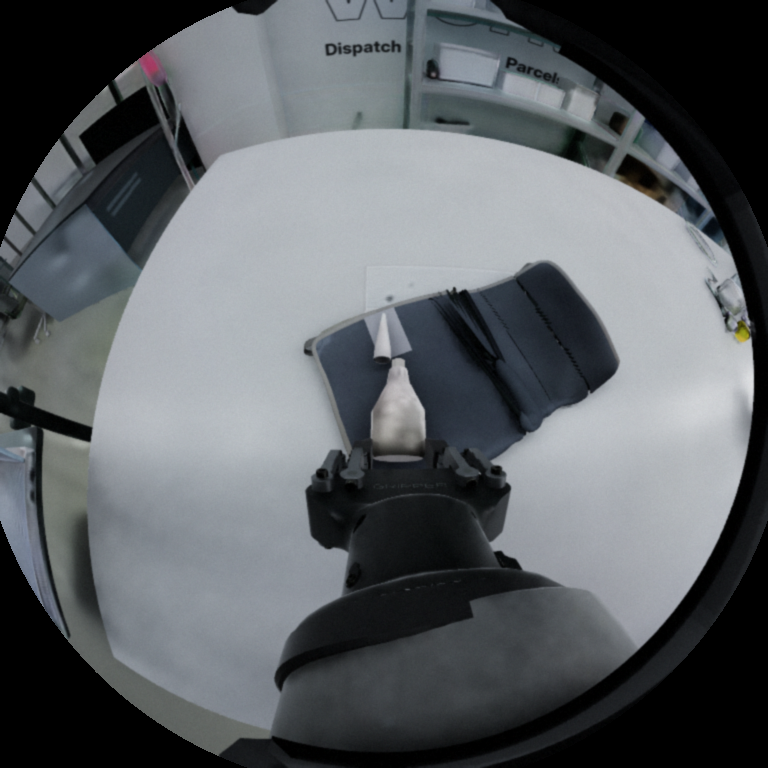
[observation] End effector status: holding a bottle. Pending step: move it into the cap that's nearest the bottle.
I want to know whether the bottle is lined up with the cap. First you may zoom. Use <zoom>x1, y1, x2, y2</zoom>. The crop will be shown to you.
<zoom>350, 320, 450, 420</zoom>
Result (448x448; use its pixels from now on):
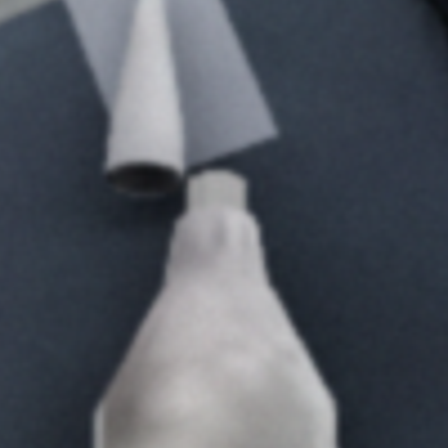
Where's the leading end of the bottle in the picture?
[216, 184]
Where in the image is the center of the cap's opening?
[144, 178]
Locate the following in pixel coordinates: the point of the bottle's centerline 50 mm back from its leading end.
[216, 430]
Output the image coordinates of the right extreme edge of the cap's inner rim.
[177, 179]
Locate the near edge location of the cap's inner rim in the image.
[143, 163]
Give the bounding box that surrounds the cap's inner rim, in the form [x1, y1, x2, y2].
[111, 163, 177, 193]
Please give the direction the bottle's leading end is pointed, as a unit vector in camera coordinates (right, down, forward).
[0.02, -0.92, 0.39]
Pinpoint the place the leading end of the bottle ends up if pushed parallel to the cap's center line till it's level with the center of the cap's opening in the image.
[216, 170]
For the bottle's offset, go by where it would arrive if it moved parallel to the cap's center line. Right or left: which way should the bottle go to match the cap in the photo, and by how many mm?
Left, 14.3 mm
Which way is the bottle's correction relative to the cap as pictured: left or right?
Left
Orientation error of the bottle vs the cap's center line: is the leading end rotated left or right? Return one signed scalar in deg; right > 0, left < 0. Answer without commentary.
0
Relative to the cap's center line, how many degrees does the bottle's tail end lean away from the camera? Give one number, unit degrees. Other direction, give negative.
-1
